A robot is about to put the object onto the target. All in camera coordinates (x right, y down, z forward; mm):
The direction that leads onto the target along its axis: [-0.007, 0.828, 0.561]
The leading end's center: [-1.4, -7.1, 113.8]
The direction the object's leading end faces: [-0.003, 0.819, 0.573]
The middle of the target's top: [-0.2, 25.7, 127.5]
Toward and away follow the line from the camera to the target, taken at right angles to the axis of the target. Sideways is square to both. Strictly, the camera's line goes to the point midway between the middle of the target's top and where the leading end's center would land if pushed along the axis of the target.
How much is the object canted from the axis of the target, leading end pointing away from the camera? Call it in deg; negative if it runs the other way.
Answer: 1
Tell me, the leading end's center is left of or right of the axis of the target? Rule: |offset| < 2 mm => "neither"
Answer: neither
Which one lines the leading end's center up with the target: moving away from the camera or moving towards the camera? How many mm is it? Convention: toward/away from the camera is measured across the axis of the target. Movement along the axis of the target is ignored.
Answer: 7 mm towards
